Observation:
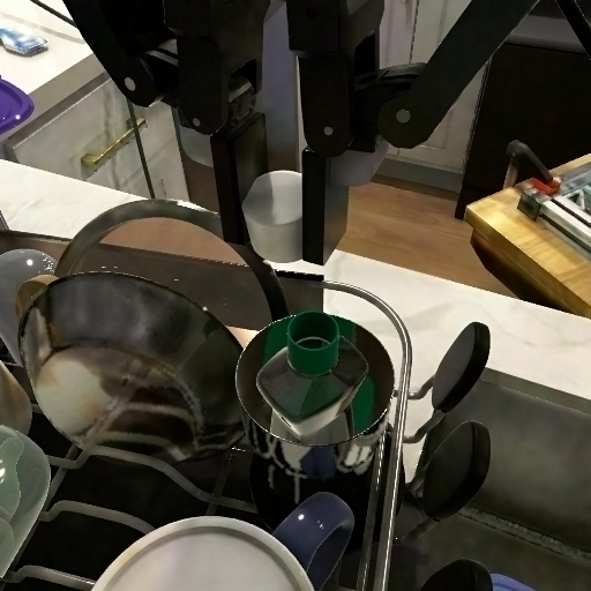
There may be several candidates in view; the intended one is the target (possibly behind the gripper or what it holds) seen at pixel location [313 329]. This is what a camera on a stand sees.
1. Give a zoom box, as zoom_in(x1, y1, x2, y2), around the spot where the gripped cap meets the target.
zoom_in(210, 100, 470, 360)
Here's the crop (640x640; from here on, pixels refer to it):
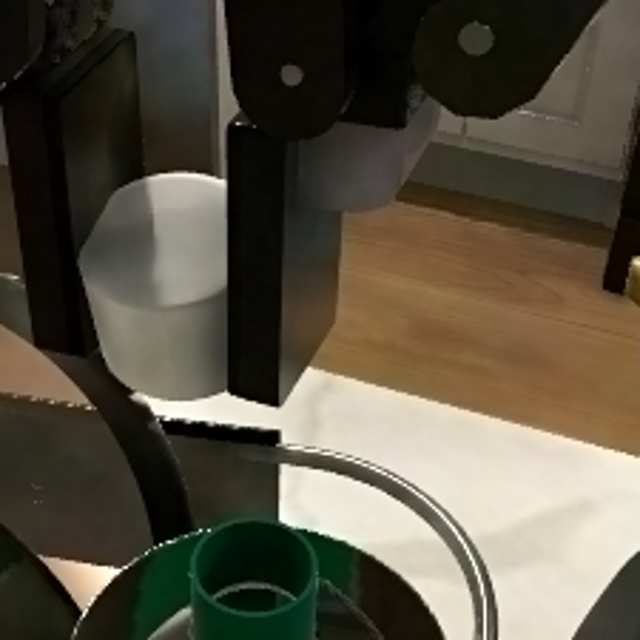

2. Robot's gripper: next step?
Tilt the gripped cap's back end 5° right and 10° to the far side, pivoting on its bottom. Shift the gripped cap 8.7 mm right and 2.2 mm to the near side. Then slide it straight on.

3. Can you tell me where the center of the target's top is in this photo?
[253, 565]

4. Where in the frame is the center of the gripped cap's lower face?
[187, 331]

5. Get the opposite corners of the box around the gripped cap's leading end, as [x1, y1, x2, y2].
[101, 264, 275, 402]

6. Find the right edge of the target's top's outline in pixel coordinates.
[318, 563]

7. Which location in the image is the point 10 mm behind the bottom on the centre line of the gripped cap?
[178, 281]

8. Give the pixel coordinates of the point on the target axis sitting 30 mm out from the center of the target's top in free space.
[253, 429]

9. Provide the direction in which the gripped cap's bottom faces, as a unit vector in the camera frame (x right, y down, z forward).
[0.11, 0.54, 0.83]

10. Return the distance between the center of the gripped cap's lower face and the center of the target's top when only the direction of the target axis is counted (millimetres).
46.5 mm

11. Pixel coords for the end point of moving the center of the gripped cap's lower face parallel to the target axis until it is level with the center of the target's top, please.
[198, 555]

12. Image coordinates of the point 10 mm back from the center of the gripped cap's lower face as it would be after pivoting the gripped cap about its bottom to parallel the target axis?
[184, 271]

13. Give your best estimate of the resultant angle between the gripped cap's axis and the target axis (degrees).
11°
